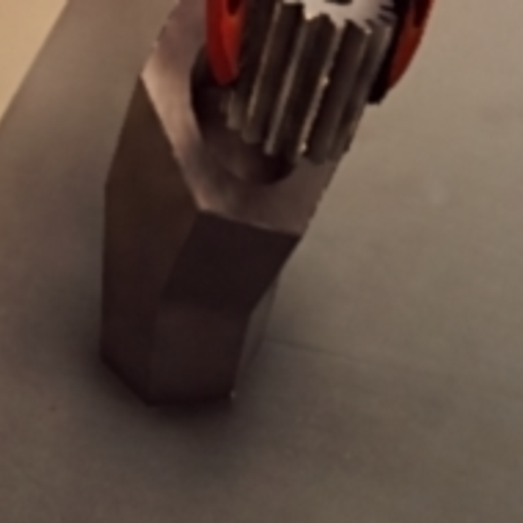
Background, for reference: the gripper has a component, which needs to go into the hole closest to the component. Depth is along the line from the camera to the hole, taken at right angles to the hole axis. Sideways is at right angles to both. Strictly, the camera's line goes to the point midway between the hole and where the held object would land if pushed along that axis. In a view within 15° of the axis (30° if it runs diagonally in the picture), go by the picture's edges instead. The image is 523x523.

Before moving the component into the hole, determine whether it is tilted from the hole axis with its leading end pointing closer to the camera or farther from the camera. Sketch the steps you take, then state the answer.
If it were straight, the component would be seen about 54° from end-on
It's seen about 73° from end-on
Its tail end leans 73 - 54 = 19° farther from the camera, so its leading end points closer to the camera
Answer: closer
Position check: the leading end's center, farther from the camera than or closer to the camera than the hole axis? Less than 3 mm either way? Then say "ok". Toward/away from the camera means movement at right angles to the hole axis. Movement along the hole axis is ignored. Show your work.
Leading end at (284, 127), hole at (250, 109)
Gap along the axis ≈ 11.8 mm
Pushed straight in, it lands at (263, 167)
Its miss has a component of 32.7 px closer to the camera
Scale that way ≈ 2.81 px/mm
Offset = 32.7 / 2.81 = 11.6 mm
Answer: closer
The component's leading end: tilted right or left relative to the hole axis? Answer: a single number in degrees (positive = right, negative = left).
16
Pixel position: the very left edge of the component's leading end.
(221, 101)
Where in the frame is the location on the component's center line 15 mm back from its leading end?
(308, 50)
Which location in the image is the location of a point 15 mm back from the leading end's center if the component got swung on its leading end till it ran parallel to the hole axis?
(315, 70)
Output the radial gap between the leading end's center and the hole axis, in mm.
16.7
